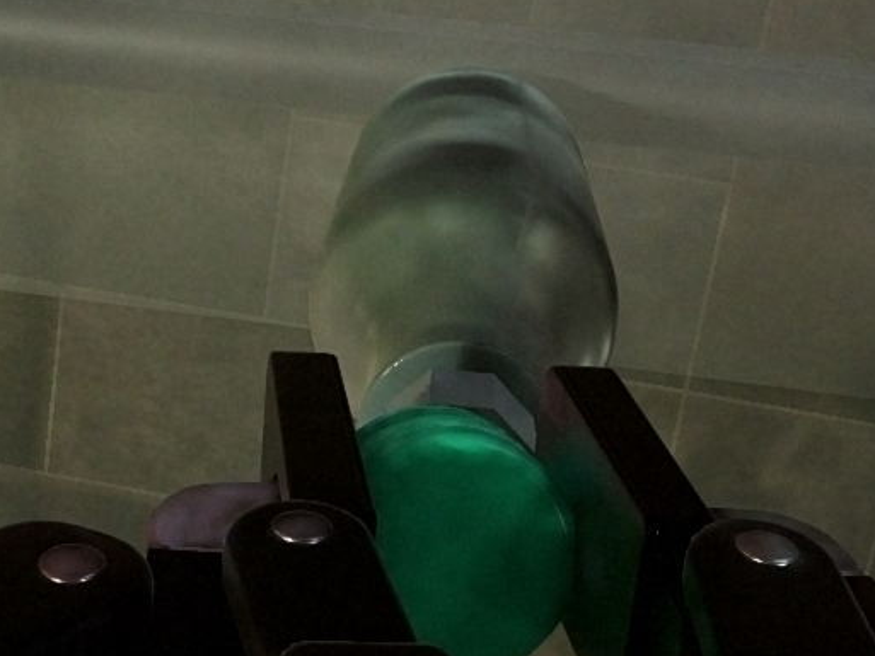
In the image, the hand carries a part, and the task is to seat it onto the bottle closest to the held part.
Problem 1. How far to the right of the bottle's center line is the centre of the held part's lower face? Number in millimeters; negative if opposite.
-3.0
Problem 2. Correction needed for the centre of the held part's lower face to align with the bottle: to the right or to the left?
right
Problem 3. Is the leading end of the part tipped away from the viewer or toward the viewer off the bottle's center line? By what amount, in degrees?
11° away
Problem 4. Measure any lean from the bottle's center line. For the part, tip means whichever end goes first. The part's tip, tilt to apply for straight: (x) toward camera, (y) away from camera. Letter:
x
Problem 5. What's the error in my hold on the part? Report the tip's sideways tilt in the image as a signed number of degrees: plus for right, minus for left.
-12°
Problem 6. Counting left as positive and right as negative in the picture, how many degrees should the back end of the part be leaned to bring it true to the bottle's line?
12°
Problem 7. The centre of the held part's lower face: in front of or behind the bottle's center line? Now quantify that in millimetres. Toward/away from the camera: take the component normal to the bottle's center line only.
4.5 mm in front
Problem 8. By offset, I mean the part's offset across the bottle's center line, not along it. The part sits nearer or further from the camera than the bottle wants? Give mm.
Nearer, 4.5 mm.
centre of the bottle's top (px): [455, 479]
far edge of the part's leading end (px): [425, 635]
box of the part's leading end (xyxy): [309, 404, 542, 634]
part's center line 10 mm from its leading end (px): [445, 546]
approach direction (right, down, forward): [0.15, -0.26, 0.96]
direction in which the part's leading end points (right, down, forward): [-0.07, -0.08, 0.99]
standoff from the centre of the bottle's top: 21.2 mm
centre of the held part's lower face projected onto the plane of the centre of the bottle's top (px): [432, 443]
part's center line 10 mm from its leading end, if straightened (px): [423, 563]
